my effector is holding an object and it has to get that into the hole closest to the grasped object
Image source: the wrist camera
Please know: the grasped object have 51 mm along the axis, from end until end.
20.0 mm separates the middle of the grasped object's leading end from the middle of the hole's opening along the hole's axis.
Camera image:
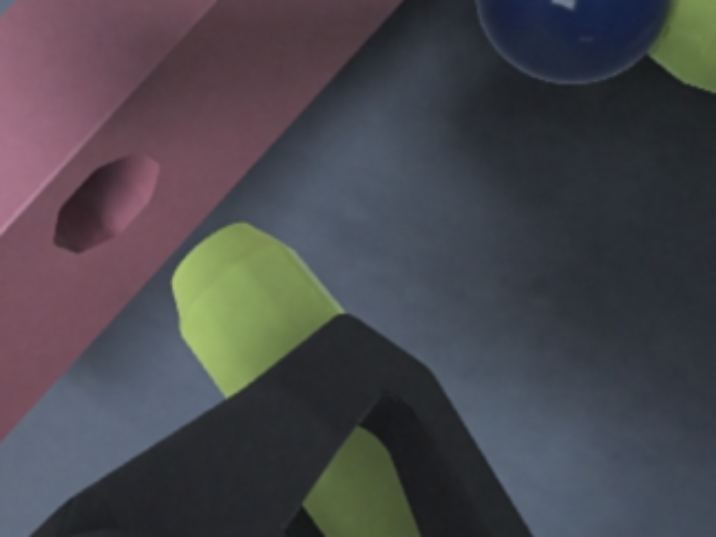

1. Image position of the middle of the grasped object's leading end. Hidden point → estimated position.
(210,255)
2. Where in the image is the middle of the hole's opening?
(107,203)
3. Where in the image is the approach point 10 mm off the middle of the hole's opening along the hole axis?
(146,247)
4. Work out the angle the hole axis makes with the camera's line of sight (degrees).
61
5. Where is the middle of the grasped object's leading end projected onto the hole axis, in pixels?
(188,294)
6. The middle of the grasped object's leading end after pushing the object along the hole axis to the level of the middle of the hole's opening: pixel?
(126,165)
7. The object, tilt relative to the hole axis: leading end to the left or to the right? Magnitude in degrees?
5 deg right
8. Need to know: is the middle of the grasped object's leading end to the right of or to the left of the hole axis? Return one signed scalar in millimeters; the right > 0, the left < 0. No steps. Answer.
5.9
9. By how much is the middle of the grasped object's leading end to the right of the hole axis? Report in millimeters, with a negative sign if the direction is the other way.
5.9
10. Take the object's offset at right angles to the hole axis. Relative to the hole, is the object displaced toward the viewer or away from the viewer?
Toward the viewer
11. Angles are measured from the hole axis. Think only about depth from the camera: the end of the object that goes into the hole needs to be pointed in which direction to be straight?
Away from the camera
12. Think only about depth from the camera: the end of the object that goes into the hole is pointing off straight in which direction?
Toward the camera
